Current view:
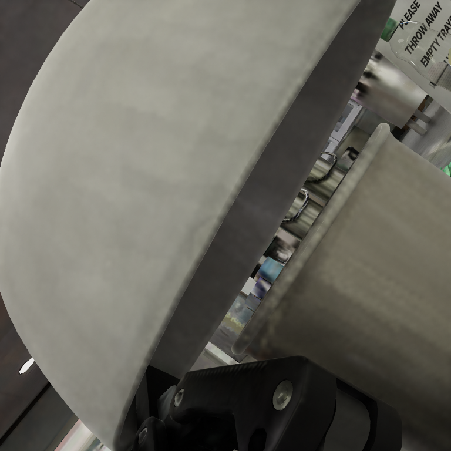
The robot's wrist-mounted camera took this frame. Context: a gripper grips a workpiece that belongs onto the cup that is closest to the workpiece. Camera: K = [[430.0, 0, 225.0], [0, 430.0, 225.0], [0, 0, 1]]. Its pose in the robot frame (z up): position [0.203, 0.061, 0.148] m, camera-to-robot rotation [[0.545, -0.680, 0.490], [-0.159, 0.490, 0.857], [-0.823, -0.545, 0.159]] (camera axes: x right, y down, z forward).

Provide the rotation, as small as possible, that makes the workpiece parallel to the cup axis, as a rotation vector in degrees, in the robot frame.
[1, 3, 0]
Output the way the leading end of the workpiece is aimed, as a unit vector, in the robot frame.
[0.05, -0.02, -1.00]
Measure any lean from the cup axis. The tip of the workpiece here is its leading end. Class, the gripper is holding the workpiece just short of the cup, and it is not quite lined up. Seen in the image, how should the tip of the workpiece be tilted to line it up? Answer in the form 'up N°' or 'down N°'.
down 3°
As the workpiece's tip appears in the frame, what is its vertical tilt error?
Tip tilted up
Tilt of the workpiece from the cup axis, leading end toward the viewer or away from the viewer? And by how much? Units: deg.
0°
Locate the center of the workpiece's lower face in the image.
[270, 218]
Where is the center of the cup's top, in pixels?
[303, 238]
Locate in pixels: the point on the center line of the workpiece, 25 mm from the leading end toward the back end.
[210, 184]
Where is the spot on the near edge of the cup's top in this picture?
[304, 238]
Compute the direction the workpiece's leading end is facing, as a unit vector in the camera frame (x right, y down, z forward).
[0.85, 0.50, -0.16]
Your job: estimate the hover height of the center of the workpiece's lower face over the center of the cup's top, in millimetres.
13 mm
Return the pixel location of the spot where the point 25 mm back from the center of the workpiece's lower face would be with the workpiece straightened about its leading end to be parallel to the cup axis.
[212, 180]
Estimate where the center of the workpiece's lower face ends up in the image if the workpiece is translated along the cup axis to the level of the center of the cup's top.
[302, 239]
